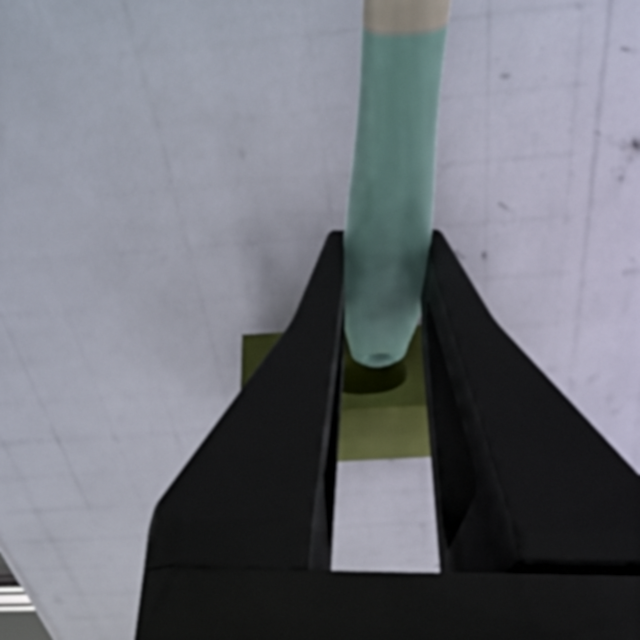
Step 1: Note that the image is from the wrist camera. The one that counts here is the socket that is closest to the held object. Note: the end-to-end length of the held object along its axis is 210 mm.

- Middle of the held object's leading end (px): [377, 361]
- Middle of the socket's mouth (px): [365, 373]
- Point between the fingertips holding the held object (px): [383, 248]
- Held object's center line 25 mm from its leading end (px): [380, 318]
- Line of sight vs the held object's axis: 25°
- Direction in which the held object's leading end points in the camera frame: [0.04, 0.48, 0.88]
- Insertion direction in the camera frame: [0.04, 0.51, 0.86]

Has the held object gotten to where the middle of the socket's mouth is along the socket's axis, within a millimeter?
No
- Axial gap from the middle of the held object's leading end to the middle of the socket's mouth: 3.6 mm
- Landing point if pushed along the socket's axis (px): [376, 367]
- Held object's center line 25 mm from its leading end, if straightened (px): [380, 314]

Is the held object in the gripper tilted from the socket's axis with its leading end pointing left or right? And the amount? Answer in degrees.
0°

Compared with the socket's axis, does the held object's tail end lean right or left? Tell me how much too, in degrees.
0°

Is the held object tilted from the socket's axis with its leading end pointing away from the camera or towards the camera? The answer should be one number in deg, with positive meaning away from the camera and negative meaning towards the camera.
2

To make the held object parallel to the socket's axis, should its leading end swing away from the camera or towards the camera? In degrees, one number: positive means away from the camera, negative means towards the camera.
-2

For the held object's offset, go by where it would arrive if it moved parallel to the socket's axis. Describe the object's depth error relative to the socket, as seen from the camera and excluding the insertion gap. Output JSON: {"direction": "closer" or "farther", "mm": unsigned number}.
{"direction": "farther", "mm": 2.2}

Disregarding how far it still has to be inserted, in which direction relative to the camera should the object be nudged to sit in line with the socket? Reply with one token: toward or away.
toward
